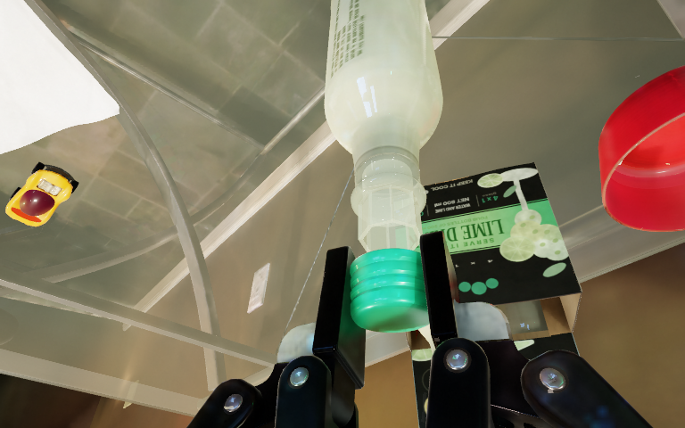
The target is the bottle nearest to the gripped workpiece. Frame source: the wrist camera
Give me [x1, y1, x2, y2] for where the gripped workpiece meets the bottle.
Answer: [320, 180, 500, 360]
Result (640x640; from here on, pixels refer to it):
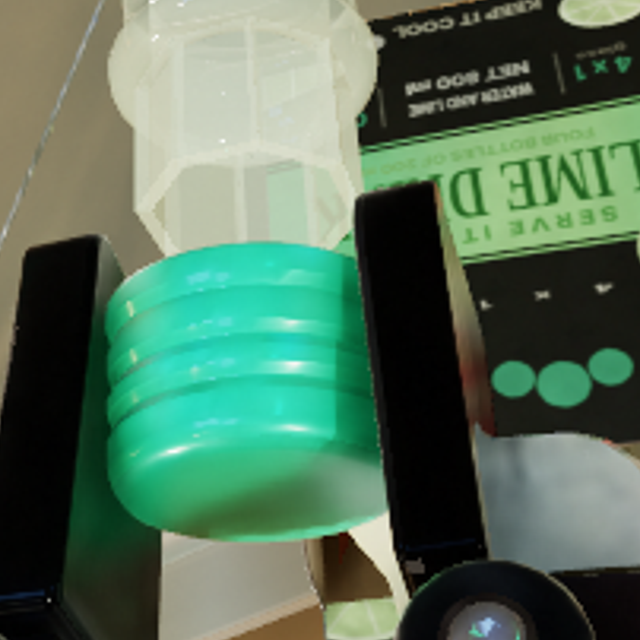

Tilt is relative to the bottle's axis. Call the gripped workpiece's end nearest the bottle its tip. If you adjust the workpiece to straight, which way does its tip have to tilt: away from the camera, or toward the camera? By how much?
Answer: Away from the camera, 7 degrees

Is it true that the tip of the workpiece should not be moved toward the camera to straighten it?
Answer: Yes

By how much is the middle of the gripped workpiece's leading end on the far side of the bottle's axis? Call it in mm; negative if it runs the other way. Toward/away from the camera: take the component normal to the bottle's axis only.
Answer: 4.4

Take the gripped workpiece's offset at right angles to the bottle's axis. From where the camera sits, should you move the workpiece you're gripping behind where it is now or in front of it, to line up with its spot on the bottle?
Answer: In front

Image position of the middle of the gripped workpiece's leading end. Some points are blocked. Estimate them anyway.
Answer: (250, 306)

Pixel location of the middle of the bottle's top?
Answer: (249, 211)

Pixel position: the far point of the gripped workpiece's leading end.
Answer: (253, 366)

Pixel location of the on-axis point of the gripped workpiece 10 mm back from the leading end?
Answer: (256, 412)

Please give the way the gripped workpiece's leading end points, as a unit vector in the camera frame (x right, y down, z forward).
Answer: [0.00, -0.84, 0.54]

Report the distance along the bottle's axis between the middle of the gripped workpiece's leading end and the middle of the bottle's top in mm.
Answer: 7.0 mm

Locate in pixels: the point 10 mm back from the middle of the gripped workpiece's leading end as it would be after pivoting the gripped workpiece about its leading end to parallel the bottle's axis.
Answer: (255, 406)

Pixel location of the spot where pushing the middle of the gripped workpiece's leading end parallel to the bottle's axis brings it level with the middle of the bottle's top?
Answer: (247, 240)
